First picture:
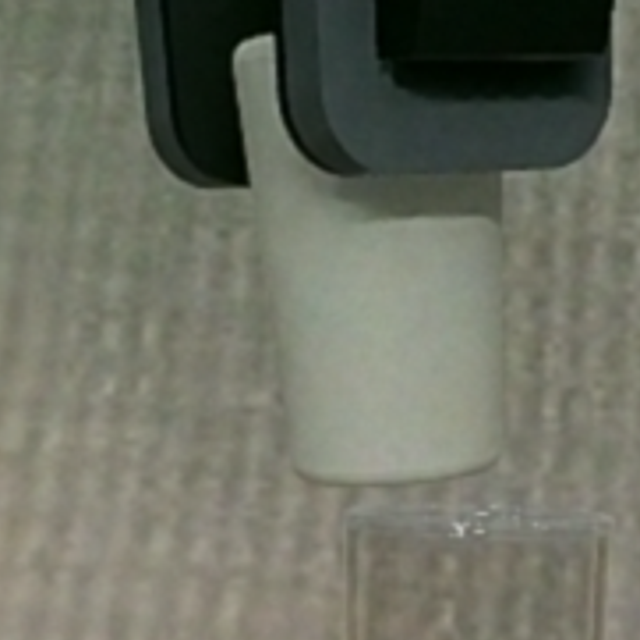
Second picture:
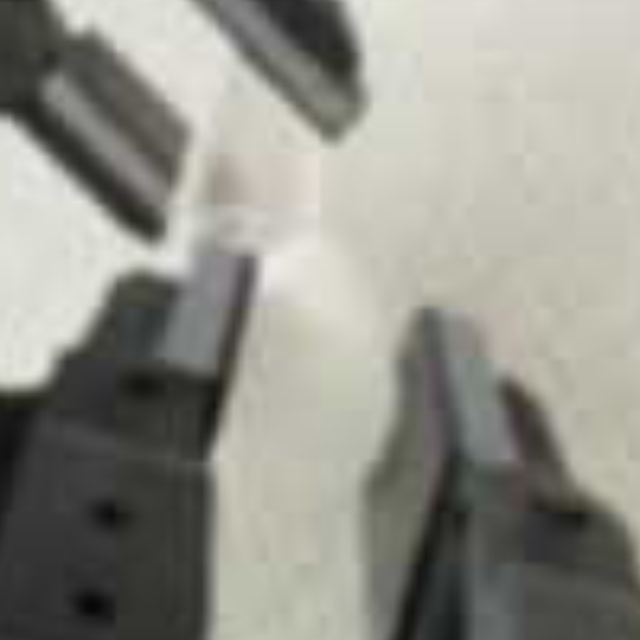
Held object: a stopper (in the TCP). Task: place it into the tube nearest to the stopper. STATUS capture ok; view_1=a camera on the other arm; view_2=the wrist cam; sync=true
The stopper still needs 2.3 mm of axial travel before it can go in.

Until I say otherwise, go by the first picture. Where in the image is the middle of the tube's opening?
[478, 512]
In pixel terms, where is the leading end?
[397, 472]
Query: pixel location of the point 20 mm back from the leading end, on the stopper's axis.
[377, 189]
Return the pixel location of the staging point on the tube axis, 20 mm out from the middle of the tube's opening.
[488, 218]
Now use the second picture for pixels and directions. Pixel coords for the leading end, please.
[309, 304]
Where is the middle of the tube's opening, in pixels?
[234, 290]
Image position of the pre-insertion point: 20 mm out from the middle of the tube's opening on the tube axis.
[221, 372]
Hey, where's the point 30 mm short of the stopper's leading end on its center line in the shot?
[305, 402]
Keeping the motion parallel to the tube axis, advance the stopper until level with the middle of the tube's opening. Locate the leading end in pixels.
[310, 296]
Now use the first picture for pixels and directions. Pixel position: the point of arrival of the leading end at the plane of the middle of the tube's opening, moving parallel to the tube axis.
[397, 503]
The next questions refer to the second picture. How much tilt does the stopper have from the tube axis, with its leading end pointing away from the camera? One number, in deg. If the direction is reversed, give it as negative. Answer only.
7.3
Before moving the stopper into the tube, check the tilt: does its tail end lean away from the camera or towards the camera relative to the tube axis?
towards
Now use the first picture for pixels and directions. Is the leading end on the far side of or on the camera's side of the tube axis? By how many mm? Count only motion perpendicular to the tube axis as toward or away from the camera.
far side, 7 mm
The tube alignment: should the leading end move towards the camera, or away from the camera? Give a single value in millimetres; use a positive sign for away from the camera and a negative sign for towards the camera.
-7
